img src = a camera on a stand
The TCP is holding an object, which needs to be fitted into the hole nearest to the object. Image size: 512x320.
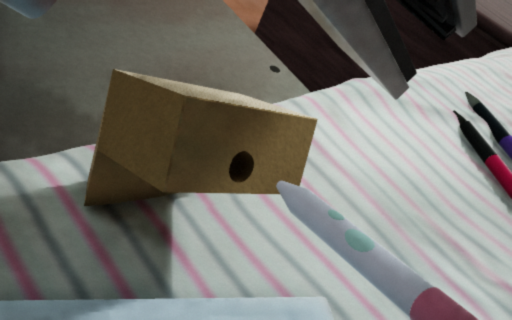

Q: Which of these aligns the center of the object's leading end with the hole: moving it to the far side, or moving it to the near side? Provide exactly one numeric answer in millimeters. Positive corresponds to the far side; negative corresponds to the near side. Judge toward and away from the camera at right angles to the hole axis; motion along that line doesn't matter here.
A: 0.7

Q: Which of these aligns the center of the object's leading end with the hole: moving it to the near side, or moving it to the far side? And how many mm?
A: 0.7 mm to the far side
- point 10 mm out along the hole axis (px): (260, 175)

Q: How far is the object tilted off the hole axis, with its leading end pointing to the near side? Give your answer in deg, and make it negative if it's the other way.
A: -7

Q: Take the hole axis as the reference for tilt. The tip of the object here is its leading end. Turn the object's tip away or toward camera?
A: toward
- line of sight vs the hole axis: 44°
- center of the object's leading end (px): (280, 184)
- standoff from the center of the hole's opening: 20.2 mm

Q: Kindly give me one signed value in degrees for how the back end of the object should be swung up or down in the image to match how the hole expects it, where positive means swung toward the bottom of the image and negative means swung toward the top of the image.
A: -10°

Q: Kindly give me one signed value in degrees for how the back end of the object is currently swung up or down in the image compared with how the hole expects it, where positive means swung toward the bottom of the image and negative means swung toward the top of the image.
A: +10°
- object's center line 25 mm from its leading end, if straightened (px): (339, 213)
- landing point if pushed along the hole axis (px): (240, 165)
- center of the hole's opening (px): (241, 166)
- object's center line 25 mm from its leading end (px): (326, 223)
